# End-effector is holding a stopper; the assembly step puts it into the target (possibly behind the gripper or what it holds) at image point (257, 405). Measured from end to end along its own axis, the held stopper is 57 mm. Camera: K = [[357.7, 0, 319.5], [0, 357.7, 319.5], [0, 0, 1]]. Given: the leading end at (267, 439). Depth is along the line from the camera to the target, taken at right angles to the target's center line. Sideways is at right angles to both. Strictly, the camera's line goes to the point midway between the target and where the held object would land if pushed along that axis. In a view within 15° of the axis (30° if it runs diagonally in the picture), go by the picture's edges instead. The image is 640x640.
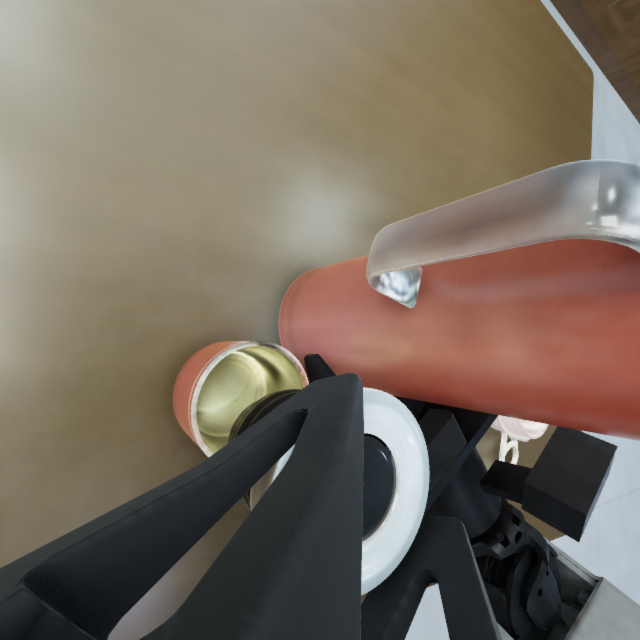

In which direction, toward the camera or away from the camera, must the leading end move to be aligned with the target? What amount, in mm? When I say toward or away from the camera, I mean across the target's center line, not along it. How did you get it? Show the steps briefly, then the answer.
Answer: Leading end at (267, 439), target at (257, 405)
Gap along the axis ≈ 39.9 mm
Pushed straight in, it lands at (230, 418)
Its miss has a component of 17.2 px toward the camera
Scale that way ≈ 1.86 px/mm
Offset = 17.2 / 1.86 = 9.2 mm
=> Away, 9.2 mm
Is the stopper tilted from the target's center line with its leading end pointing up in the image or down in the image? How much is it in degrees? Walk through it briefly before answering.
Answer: Leading end at (267, 439)
50 mm back along its center line: (347, 482)
If it were straight, that would be at (348, 485)
The difference has a component of 2.5 px up in the image
At about 3.99 px/mm, that's 2.5 / 3.99 = 0.6 mm
Its rear end leans asin(0.6 / 50) = 1° that way, so its leading end points down in the image
=> Down, 1°
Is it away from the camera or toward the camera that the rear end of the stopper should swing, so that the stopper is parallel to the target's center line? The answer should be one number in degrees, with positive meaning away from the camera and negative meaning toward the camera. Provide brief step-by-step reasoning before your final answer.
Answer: Leading end at (267, 439)
50 mm back along its center line: (347, 482)
If it were straight, that would be at (348, 485)
The difference has a component of 2.0 px toward the camera
At about 2.78 px/mm, that's 2.0 / 2.78 = 0.7 mm
Its rear end leans asin(0.7 / 50) = 1° that way, so its leading end points away from the camera
=> 1
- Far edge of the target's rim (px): (301, 427)
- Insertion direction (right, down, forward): [-0.56, 0.03, 0.83]
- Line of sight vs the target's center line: 26°
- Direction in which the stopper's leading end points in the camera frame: [-0.55, 0.05, 0.83]
